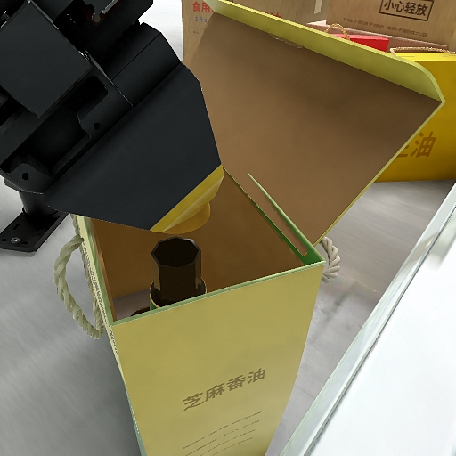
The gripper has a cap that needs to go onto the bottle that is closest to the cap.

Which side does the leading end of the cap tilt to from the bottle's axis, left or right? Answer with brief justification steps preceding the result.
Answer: Leading end at (178, 213)
10 mm back along its center line: (176, 197)
If it were straight, that would be at (177, 197)
The difference has a component of 1.2 px left
At about 1.99 px/mm, that's 1.2 / 1.99 = 0.6 mm
Its top leans asin(0.6 / 10) = 3° that way, so its leading end points right
Final answer: right
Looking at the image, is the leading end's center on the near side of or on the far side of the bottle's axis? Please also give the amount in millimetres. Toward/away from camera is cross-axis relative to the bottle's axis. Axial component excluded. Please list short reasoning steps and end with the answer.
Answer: Leading end at (178, 213), bottle at (176, 251)
Gap along the axis ≈ 26.3 mm
Pushed straight on, it lands at (179, 251)
Its miss has a component of 0.5 px to the far side
Scale that way ≈ 1.17 px/mm
Offset = 0.5 / 1.17 = 0.4 mm
Final answer: far side, 0.4 mm
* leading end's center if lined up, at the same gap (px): (174, 214)
